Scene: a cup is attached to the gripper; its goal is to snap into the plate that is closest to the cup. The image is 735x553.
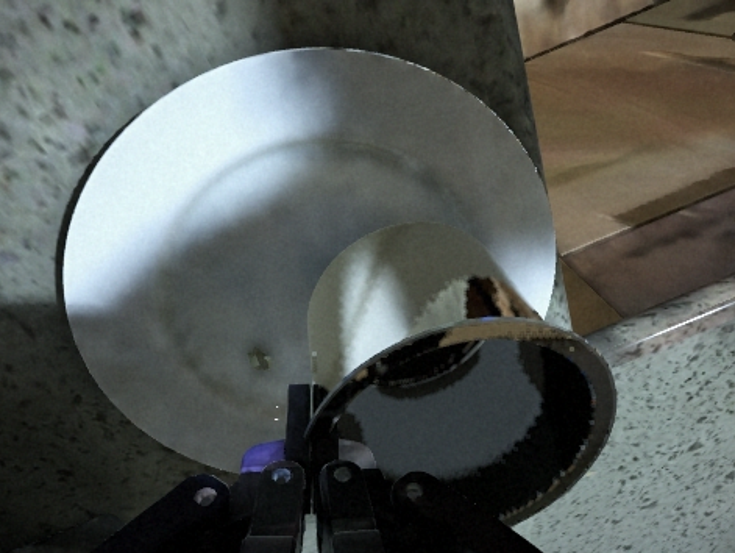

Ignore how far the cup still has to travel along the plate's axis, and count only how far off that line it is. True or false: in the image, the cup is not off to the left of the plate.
True
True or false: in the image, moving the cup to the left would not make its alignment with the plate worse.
True
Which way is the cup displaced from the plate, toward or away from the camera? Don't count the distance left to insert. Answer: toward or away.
toward
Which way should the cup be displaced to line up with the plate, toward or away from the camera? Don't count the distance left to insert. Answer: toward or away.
away
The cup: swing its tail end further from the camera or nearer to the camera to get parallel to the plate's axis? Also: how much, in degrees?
1.6° nearer
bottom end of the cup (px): (405, 309)
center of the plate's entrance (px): (329, 315)
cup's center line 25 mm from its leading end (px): (419, 343)
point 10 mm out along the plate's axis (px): (332, 327)
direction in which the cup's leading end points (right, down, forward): [-0.19, -0.53, 0.83]
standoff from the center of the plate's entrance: 17.2 mm
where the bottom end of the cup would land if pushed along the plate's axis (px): (396, 289)
